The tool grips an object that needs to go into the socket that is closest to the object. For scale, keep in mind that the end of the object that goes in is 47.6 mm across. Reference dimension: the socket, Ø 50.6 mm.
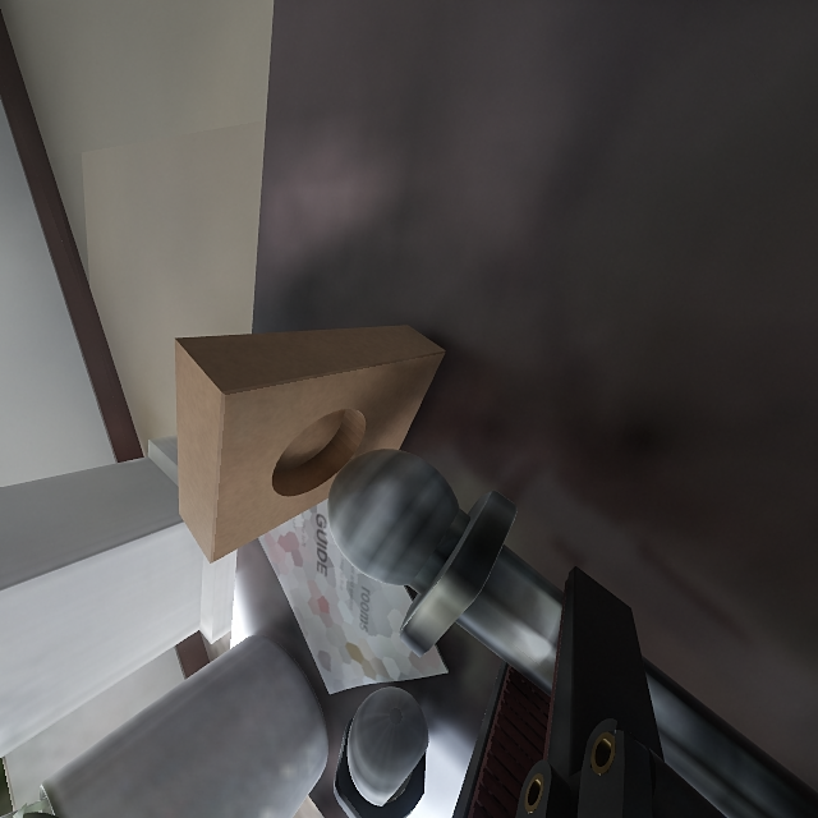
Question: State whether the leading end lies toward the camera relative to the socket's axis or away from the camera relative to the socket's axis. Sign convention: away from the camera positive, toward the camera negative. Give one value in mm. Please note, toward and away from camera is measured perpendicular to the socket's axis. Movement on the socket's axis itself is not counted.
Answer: 9

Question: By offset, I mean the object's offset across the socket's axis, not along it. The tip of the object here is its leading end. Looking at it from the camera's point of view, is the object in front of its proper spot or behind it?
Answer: behind

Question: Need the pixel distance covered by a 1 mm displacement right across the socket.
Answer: 2.3

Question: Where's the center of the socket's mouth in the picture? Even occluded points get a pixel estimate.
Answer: (323, 453)

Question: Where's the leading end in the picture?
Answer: (342, 471)

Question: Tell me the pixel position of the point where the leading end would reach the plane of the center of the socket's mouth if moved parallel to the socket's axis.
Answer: (330, 459)

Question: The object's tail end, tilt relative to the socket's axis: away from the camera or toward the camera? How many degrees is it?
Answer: away, 7°

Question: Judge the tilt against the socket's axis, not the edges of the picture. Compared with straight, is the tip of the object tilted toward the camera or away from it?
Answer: The tip is tilted 7° toward the camera.

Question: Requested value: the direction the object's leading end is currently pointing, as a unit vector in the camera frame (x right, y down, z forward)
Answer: [-0.80, -0.55, 0.25]

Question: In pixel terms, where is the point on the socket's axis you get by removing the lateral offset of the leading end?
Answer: (336, 466)

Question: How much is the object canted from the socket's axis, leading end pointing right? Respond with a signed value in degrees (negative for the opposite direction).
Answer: -7

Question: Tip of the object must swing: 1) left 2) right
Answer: 2
